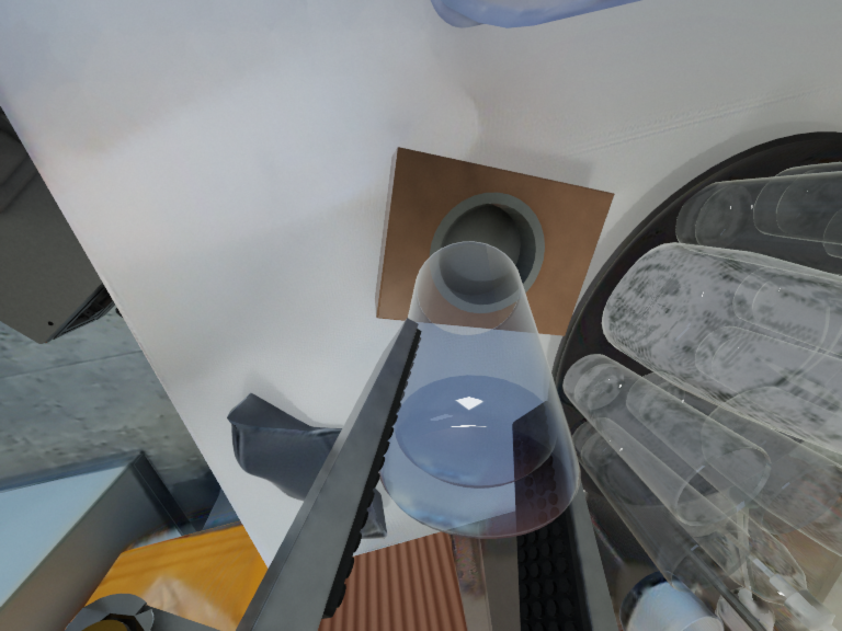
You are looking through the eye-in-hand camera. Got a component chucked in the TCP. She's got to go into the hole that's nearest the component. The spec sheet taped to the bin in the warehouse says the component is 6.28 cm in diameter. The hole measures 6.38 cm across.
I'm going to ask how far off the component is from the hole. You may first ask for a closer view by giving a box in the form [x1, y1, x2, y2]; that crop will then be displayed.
[280, 111, 800, 631]
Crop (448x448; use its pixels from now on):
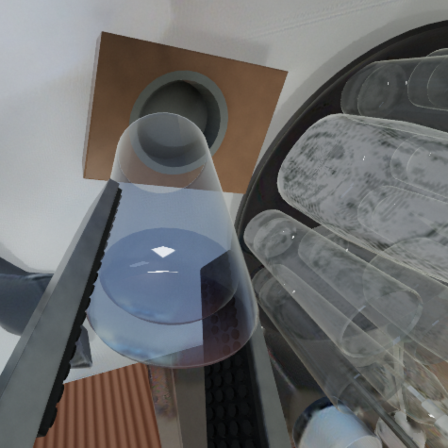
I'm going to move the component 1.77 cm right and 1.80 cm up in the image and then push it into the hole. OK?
No. Swing the component's rear end 16° right and 8° up in the image, pivoting on its leading end. Then make that move, and push it straight in.
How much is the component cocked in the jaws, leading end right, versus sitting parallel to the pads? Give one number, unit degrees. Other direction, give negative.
0
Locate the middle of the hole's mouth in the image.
[179, 126]
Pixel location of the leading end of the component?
[161, 156]
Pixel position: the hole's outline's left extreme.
[137, 127]
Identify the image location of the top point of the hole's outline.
[183, 79]
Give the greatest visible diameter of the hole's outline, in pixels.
90 px
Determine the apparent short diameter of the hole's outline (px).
80 px
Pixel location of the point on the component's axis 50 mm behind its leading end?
[162, 195]
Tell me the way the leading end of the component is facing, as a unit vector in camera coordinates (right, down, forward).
[0.11, -0.49, 0.87]
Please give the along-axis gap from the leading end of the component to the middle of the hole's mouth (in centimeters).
1.49 cm
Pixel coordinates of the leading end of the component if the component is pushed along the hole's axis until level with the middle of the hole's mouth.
[155, 150]
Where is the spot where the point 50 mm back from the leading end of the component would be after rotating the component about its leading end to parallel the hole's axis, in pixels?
[189, 183]
